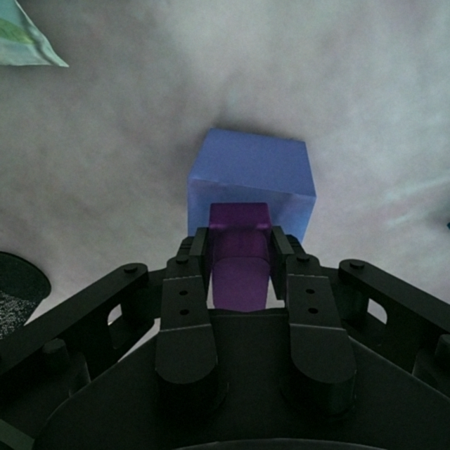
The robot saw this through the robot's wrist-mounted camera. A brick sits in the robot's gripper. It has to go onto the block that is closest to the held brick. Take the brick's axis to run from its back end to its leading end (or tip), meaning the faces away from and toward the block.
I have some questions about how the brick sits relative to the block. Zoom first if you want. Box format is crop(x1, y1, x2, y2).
crop(130, 110, 370, 350)
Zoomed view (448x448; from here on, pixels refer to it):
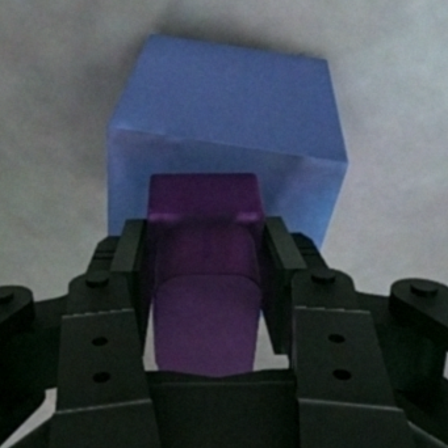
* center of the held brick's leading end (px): (201, 257)
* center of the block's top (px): (212, 236)
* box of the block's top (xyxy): [105, 126, 352, 324]
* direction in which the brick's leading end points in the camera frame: [0.00, -0.61, 0.79]
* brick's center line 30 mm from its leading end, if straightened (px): (191, 333)
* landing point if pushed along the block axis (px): (203, 245)
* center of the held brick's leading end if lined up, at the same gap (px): (211, 248)
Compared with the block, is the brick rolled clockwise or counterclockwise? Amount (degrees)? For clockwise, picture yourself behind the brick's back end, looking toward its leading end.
counterclockwise, 5 degrees
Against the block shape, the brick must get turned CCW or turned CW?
CW
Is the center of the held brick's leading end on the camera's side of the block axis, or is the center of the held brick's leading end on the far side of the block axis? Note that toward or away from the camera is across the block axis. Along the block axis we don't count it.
far side
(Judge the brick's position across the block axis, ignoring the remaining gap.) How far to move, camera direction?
4.1 mm toward the camera.
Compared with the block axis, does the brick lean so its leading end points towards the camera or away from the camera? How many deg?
away, 1 degree
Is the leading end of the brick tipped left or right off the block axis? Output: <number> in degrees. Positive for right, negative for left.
-7
